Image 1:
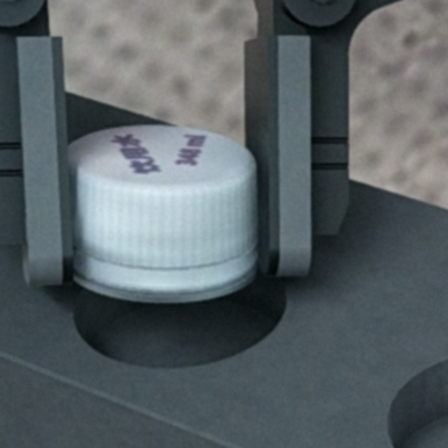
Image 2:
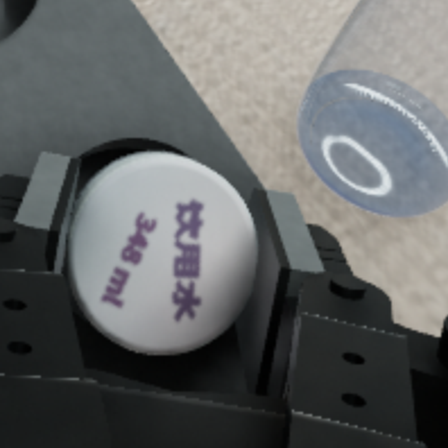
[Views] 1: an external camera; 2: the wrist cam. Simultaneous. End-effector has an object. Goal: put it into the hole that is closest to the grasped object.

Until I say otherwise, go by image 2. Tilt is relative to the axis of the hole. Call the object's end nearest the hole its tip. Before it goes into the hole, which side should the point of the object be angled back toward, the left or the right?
It should be angled back toward the left.

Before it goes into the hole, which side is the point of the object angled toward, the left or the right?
It's angled toward the right.

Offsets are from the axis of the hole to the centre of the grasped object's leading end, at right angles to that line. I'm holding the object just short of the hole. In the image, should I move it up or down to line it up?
up

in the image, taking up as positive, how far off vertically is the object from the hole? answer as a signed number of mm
-2 mm

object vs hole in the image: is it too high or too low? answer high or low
low

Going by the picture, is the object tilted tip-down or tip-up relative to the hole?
tip-up

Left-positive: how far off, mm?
-2 mm

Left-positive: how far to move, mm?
2 mm

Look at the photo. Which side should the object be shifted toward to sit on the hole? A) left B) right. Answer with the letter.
A
